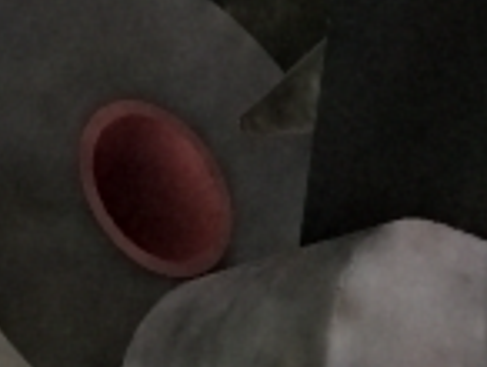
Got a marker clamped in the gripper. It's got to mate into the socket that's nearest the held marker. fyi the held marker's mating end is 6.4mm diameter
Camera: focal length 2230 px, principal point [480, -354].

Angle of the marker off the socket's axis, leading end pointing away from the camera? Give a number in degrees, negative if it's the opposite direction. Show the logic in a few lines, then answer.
Leading end at [244, 127]
10 mm back along its center line: [339, 83]
If it were straight, that would be at [341, 55]
The difference has a component of 14.9 px closer to the camera
At about 9.05 px/mm, that's 14.9 / 9.05 = 1.6 mm
Its tail end leans asin(1.6 / 10) = 9° that way, so its leading end points farther from the camera
=> 9
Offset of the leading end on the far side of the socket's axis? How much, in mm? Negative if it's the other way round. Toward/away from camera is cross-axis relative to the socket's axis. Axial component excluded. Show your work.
Leading end at [244, 127], socket at [157, 186]
Gap along the axis ≈ 7.6 mm
Pushed straight in, it lands at [173, 178]
Its miss has a component of 18.2 px farther from the camera
Scale that way ≈ 9.79 px/mm
Offset = 18.2 / 9.79 = 1.9 mm
=> 1.9
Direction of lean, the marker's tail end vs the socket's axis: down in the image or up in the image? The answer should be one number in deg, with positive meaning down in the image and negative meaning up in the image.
8
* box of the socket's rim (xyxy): [92, 115, 219, 261]
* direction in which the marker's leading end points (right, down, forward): [-0.69, 0.41, 0.60]
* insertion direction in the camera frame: [-0.69, 0.57, 0.45]
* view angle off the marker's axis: 42°
